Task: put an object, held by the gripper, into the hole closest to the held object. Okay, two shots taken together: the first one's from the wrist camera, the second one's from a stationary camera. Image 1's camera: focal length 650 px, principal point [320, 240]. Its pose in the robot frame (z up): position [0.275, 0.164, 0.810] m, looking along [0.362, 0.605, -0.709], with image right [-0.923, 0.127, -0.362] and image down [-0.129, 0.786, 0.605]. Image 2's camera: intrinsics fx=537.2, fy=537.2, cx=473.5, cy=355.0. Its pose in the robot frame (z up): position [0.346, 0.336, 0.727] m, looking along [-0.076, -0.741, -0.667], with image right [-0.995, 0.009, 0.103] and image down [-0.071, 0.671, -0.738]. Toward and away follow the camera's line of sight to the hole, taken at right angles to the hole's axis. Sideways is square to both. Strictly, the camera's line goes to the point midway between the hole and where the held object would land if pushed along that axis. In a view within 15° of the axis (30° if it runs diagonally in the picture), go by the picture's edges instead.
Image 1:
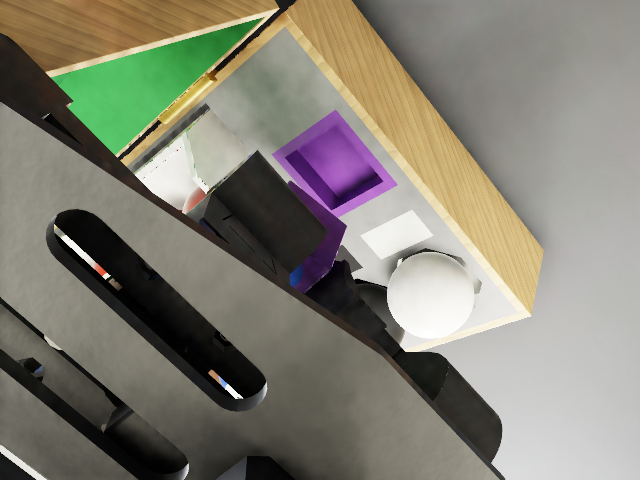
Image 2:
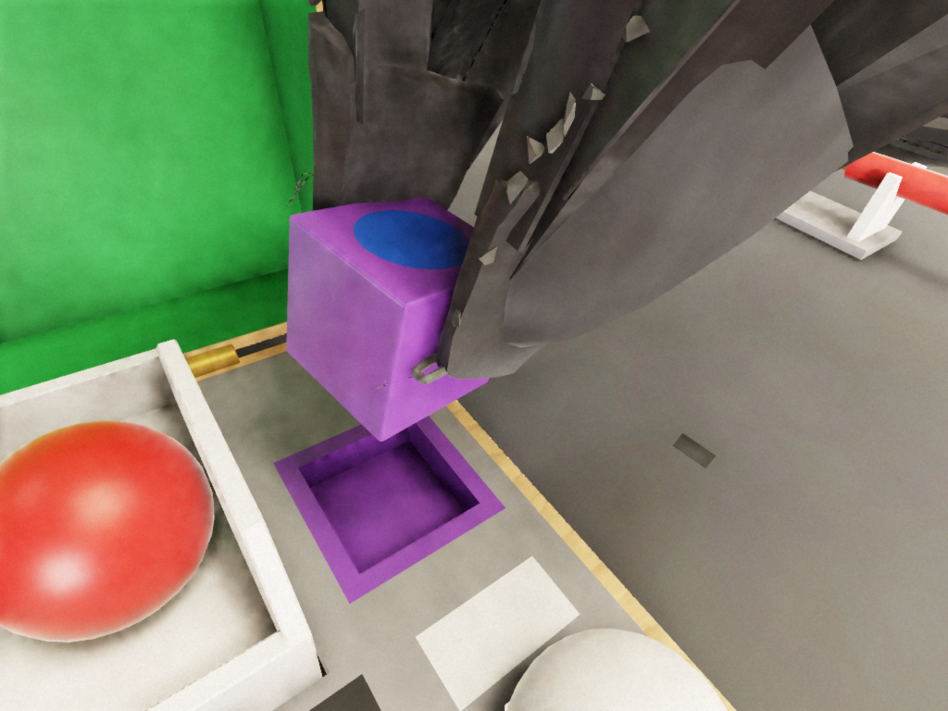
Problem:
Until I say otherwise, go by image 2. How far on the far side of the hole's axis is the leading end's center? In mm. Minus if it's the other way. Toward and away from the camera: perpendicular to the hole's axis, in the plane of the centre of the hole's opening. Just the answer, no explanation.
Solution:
0.0
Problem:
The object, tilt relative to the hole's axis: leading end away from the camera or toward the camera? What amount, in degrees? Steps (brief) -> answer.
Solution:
If it were straight, the object would be seen about 46° from end-on
It's seen about 49° from end-on
Its tail end leans 49 - 46 = 3° away from the camera, so its leading end points toward the camera
Answer: toward, 3°
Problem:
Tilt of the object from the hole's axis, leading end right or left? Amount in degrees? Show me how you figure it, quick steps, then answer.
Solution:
Leading end at [390, 367]
20 mm back along its center line: [411, 251]
If it were straight, that would be at [390, 253]
The difference has a component of 21.4 px right
At about 7.91 px/mm, that's 21.4 / 7.91 = 2.7 mm
Its tail end leans asin(2.7 / 20) = 8° that way, so its leading end points left
Answer: left, 8°
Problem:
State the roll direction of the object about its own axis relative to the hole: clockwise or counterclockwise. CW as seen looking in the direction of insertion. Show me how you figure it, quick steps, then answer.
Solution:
Across its leading end, its midline runs from [345, 329] to [440, 411]
Matched to the hole, that would run from [357, 325] to [428, 416]
So it's rolled about 11° counterclockwise
Answer: counterclockwise
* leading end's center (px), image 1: [298, 223]
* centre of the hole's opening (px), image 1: [333, 169]
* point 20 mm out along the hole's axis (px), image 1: [311, 203]
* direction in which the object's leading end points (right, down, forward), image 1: [0.25, -0.57, 0.79]
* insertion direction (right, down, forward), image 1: [0.36, -0.60, 0.71]
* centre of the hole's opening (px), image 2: [388, 485]
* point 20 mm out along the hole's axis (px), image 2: [388, 415]
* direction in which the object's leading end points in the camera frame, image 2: [-0.23, 0.76, 0.60]
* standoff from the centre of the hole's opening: 30.9 mm
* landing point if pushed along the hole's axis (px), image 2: [390, 485]
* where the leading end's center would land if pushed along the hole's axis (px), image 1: [334, 169]
